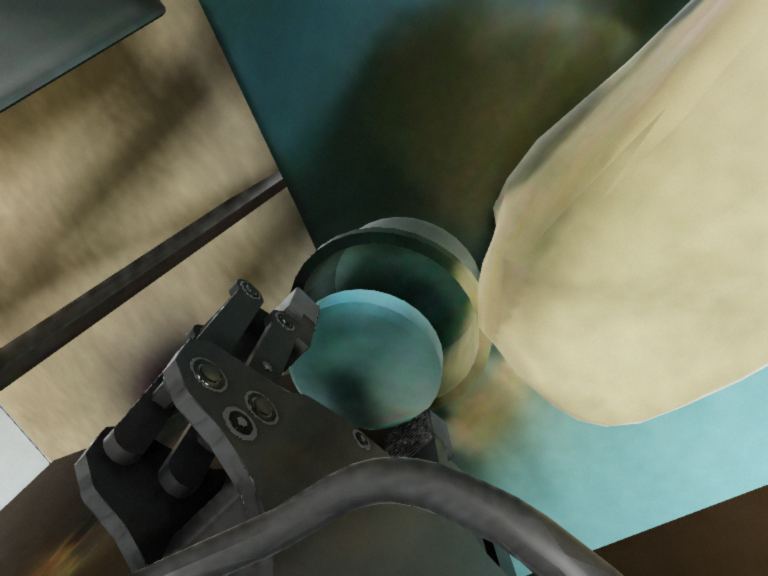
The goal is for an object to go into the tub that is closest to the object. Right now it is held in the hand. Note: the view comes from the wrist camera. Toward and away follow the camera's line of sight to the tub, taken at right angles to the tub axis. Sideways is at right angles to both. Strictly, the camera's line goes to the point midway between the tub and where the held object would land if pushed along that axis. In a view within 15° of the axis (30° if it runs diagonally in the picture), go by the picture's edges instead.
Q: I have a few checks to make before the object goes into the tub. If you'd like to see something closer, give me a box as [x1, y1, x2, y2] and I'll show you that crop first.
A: [240, 100, 600, 460]
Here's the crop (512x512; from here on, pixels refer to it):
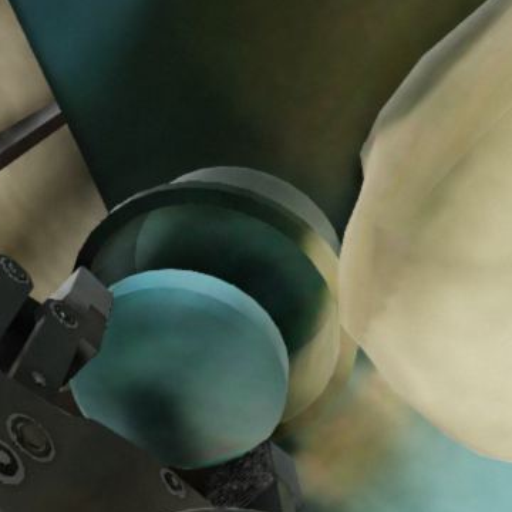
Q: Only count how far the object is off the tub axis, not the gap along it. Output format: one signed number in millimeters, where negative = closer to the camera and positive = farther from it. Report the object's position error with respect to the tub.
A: -9.8
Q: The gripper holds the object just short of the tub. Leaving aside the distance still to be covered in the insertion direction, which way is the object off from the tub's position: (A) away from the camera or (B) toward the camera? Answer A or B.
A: B
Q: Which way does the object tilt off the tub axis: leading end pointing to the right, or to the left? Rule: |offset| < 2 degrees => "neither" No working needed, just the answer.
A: Left
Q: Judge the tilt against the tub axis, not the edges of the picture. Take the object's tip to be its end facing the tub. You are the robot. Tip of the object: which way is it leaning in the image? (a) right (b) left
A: b
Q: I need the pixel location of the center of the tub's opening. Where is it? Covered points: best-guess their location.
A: (207, 325)
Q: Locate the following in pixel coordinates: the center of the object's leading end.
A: (183, 357)
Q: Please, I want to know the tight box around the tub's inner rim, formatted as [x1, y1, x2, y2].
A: [84, 204, 340, 431]
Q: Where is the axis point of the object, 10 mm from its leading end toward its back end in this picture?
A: (174, 386)
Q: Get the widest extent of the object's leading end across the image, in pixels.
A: 208
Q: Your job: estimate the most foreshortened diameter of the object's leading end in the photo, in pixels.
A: 167
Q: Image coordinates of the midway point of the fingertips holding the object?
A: (161, 389)
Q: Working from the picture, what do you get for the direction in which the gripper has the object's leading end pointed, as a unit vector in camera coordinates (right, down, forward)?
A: [0.16, -0.48, 0.86]
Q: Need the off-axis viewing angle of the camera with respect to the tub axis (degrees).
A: 35
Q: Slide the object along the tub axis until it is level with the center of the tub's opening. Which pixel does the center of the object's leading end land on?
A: (217, 292)
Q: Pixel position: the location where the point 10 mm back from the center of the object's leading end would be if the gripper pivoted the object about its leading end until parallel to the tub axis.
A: (168, 385)
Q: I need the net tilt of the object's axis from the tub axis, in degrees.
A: 6
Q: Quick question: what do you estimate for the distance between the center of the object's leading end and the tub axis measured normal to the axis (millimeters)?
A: 9.9
